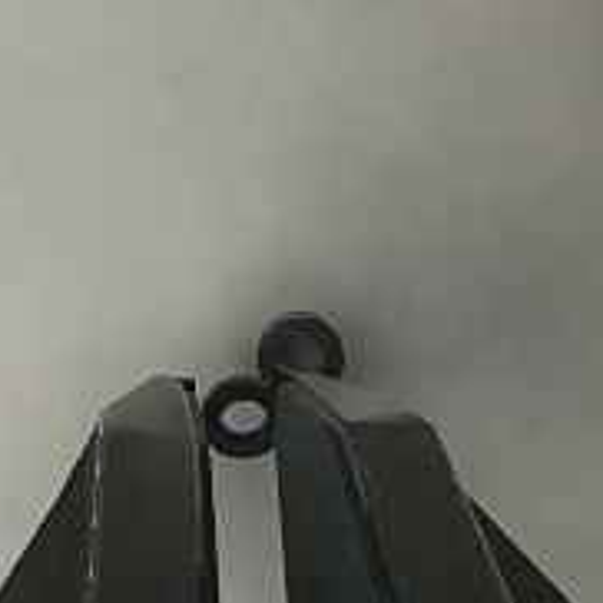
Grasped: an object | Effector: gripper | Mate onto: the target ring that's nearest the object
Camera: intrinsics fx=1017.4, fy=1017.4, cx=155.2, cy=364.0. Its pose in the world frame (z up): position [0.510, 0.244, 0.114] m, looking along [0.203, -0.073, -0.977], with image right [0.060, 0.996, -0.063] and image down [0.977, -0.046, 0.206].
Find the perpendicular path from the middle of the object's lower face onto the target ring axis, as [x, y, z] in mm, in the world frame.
[-5.0, 6.6, 0.0]

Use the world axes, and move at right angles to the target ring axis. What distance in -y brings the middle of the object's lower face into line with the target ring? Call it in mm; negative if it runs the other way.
-6.6

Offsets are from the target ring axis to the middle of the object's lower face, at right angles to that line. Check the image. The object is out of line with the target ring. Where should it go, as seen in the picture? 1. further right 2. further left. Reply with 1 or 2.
1

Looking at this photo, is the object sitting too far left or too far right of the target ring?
It's sitting too far left.

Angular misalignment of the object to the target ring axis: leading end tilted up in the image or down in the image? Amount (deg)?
Hard to tell from this view: somewhere between 48° up and 8° up. A closer look or another angle would help.

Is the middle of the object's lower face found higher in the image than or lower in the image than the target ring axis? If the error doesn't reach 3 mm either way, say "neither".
lower

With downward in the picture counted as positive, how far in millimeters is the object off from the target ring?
+5.3 mm

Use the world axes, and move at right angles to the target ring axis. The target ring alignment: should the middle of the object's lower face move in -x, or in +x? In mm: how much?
-x, 5.0 mm

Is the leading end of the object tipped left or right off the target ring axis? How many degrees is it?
Can't tell exactly from this view: somewhere between 23° left and 17° right. A closer look or another angle would help.

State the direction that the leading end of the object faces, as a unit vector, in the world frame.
[-0.26, -0.04, -0.97]

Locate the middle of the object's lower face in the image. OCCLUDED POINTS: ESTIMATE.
(242, 412)

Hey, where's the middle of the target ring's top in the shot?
(300, 360)

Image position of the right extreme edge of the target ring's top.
(345, 361)

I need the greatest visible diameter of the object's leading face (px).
88 px

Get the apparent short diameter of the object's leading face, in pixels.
76 px

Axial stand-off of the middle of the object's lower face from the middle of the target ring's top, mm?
Hard to tell from nearly end-on: roughly 0 to 13 mm. A look from the side would help.

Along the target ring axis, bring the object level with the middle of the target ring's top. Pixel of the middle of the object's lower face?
(242, 407)
